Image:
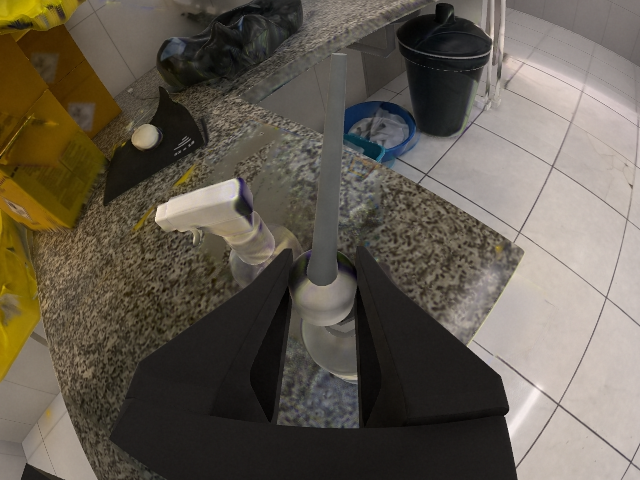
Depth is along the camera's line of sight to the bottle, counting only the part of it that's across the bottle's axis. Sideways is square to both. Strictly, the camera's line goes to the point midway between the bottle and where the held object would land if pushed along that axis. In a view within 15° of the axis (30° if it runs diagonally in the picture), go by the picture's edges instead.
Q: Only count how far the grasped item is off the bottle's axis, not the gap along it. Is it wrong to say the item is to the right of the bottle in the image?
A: Yes
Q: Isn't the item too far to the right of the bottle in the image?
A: No
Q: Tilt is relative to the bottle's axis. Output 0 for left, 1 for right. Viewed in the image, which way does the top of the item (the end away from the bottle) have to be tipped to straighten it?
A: 0
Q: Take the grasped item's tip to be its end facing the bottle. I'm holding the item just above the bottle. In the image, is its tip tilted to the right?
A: No
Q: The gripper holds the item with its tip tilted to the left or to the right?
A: The tip is tilted to the left.
